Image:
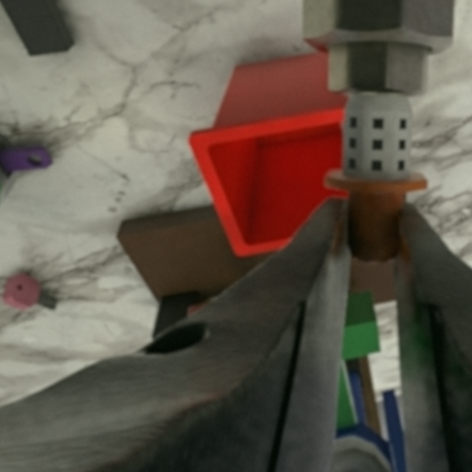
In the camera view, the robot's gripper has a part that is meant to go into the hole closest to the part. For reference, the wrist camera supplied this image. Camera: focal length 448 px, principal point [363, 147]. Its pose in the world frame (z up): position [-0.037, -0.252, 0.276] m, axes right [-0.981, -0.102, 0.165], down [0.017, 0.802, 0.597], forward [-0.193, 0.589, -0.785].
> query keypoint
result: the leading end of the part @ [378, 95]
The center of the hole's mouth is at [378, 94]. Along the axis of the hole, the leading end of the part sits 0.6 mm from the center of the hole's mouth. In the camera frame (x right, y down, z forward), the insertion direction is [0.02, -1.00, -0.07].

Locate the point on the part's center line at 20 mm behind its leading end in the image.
[376, 173]

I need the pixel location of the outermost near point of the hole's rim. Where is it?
[378, 92]

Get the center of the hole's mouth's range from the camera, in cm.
12.6 cm

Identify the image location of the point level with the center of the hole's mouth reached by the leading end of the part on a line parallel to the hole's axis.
[378, 92]

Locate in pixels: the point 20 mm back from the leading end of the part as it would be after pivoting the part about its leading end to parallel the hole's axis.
[376, 173]

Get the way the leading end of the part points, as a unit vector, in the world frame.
[-0.03, -0.85, -0.52]

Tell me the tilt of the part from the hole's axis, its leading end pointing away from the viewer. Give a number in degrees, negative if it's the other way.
-1

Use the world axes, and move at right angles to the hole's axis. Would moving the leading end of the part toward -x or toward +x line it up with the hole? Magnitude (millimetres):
2.4 mm -x

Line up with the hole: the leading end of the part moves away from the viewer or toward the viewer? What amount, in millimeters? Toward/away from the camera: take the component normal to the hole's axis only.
Hard to tell from this view: somewhere between 5.0 mm away and 28.0 mm away. A closer look or another angle would help.

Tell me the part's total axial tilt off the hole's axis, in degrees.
1
